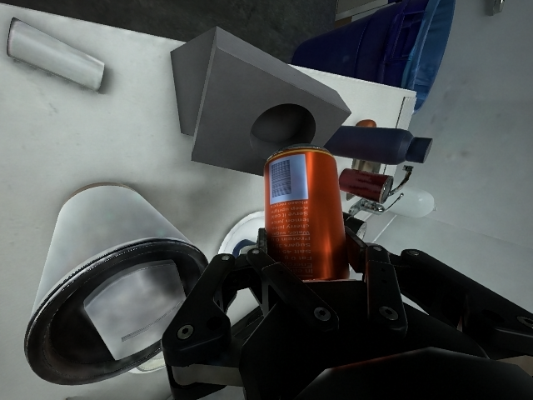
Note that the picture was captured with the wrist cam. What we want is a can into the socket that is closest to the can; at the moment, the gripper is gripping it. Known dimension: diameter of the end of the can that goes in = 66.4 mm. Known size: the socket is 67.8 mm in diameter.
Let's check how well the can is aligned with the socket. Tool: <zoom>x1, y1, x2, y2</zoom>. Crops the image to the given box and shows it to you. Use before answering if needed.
<zoom>200, 90, 470, 360</zoom>
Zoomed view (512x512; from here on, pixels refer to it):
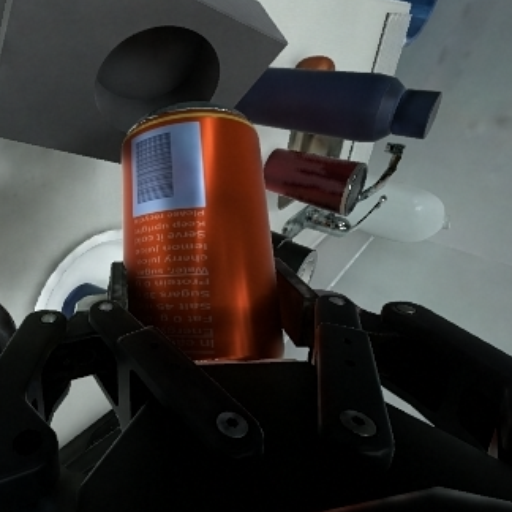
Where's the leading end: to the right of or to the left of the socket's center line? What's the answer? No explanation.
Right
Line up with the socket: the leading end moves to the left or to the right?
Left
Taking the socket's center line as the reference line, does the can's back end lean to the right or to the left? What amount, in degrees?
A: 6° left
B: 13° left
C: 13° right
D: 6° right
B
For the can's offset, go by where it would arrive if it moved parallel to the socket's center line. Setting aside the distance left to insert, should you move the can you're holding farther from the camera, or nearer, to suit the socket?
Nearer
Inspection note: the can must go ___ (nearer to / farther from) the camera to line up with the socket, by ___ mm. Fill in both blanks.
Nearer to, 6.8 mm
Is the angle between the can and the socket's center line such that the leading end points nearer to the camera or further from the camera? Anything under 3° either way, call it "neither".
Nearer
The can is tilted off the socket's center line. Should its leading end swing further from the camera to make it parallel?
Yes
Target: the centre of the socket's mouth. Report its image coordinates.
[157, 88]
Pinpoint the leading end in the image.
[186, 128]
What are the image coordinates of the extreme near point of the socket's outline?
[137, 32]
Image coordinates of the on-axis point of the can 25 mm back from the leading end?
[189, 176]
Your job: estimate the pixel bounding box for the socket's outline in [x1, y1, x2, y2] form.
[94, 26, 219, 135]
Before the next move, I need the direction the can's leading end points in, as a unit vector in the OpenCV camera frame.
[-0.01, -0.97, 0.25]
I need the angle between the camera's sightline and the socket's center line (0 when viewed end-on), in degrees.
39
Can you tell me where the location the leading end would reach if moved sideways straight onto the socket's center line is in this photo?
[168, 125]
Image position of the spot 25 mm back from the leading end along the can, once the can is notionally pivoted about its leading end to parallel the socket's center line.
[199, 166]
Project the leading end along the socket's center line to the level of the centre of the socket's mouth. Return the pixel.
[174, 92]
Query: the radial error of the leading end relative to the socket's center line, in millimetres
10.4
